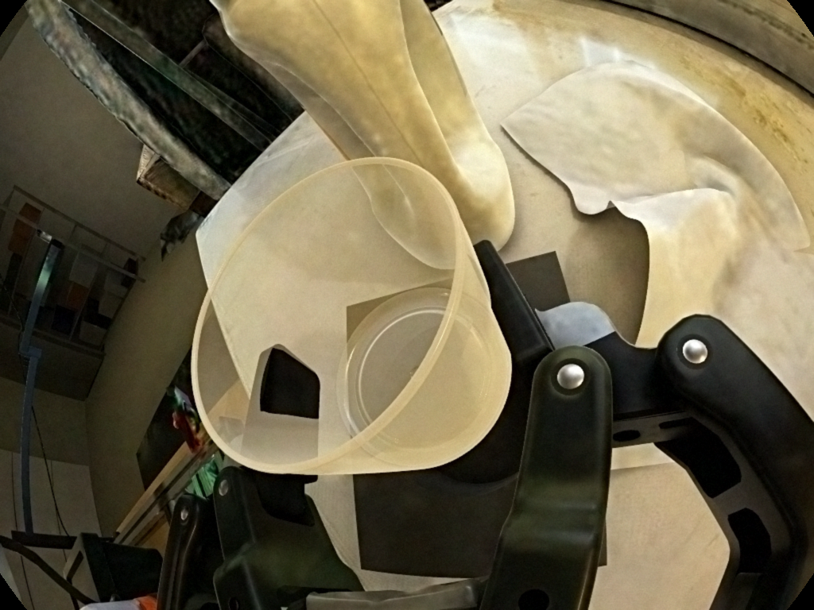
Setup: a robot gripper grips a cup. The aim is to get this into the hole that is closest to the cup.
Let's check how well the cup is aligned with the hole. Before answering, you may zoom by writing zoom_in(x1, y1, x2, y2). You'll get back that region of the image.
zoom_in(160, 200, 570, 610)
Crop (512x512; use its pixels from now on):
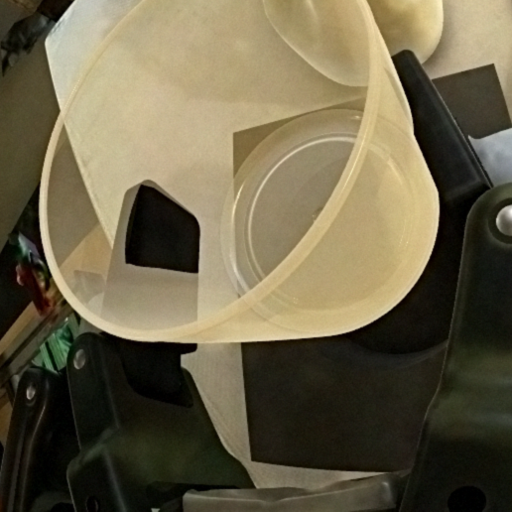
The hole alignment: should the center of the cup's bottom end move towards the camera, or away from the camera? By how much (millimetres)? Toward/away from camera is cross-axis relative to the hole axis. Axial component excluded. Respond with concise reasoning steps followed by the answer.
Leading end at (324, 218), hole at (373, 258)
Gap along the axis ≈ 17.3 mm
Pushed straight in, it lands at (346, 227)
Its miss has a component of 34.6 px away from the camera
Scale that way ≈ 3.28 px/mm
Offset = 34.6 / 3.28 = 10.5 mm
So: towards, 10.5 mm
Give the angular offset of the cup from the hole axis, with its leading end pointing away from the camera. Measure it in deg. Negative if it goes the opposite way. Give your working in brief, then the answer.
If it were straight, the cup would be seen about 24° from end-on
It's seen about 28° from end-on
Its tail end leans 28 - 24 = 4° away from the camera, so its leading end points towards the camera
So: -4
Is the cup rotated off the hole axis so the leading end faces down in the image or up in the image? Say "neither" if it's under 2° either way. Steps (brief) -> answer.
Leading end at (324, 218)
50 mm back along its center line: (201, 135)
If it were straight, that would be at (200, 169)
The difference has a component of 32.6 px up in the image
At about 6.28 px/mm, that's 32.6 / 6.28 = 5.2 mm
Its tail end leans asin(5.2 / 50) = 6° that way, so its leading end points down in the image
So: down
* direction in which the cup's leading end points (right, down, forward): [0.43, 0.43, 0.79]
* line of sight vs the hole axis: 16°
